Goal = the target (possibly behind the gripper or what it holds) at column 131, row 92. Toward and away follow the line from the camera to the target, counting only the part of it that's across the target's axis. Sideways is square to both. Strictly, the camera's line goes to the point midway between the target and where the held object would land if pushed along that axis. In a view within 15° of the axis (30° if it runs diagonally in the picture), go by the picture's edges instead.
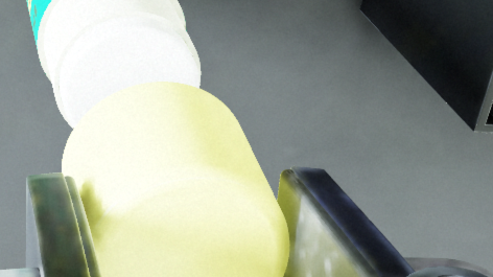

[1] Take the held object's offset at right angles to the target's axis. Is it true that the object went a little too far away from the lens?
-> Yes
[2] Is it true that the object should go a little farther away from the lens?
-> No
